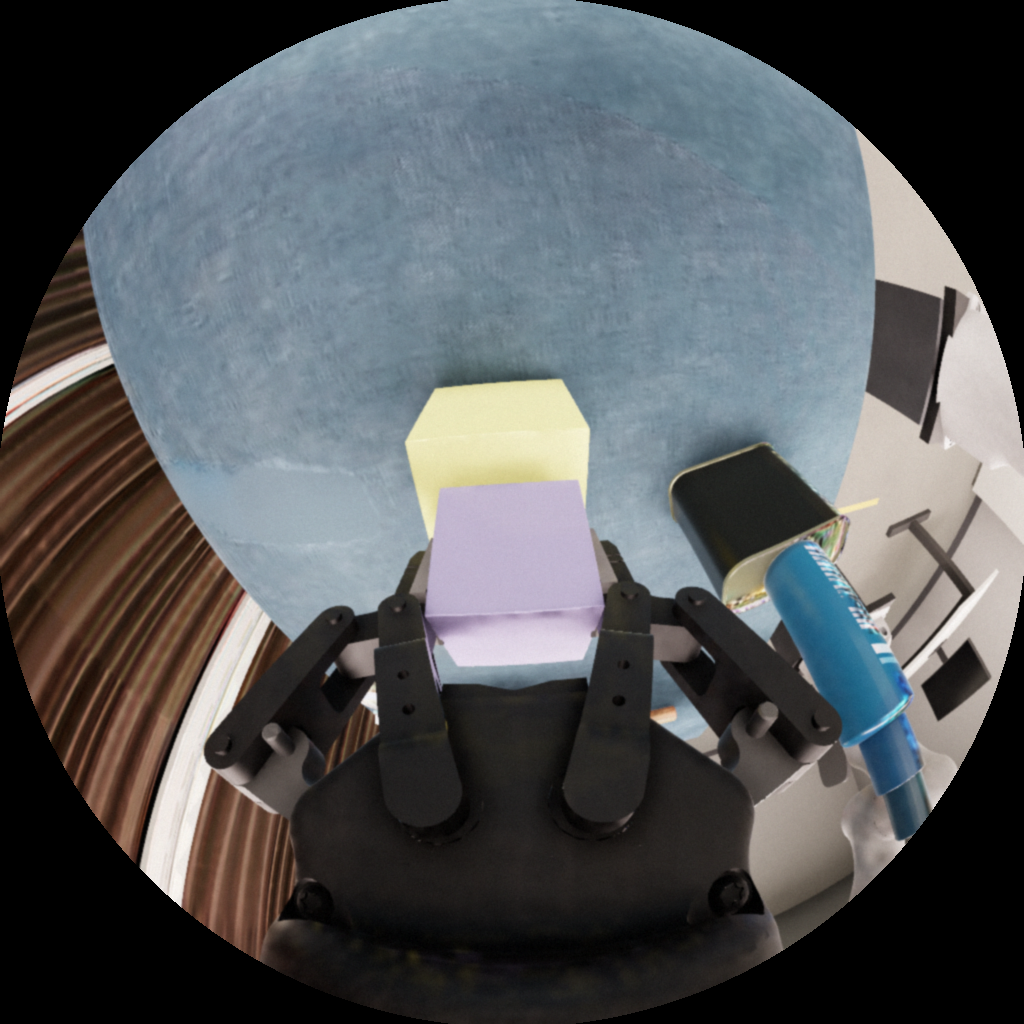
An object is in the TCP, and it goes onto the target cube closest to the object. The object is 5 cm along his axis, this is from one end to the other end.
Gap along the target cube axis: 7.3 mm
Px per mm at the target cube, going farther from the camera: 1.9
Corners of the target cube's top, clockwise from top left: [403, 441], [591, 427], [581, 563], [437, 572]
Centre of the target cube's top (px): [503, 510]
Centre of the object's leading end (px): [512, 526]
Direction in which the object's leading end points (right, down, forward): [-0.04, -0.76, 0.65]
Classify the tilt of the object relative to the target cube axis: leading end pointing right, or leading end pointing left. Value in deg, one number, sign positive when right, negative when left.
-0.4
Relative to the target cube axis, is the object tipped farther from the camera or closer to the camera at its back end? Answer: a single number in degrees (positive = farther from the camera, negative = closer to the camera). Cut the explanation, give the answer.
12.6
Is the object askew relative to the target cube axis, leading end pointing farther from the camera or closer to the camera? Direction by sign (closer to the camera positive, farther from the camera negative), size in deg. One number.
12.6
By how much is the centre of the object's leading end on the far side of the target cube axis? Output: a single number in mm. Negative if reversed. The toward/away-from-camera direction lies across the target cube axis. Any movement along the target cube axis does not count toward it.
3.0
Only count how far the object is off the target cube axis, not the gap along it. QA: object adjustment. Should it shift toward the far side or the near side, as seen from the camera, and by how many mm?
Near side, 3.0 mm
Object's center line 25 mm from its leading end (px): [514, 579]
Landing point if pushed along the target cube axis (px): [511, 515]
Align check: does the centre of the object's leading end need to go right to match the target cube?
No
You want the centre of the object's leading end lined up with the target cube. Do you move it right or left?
Left
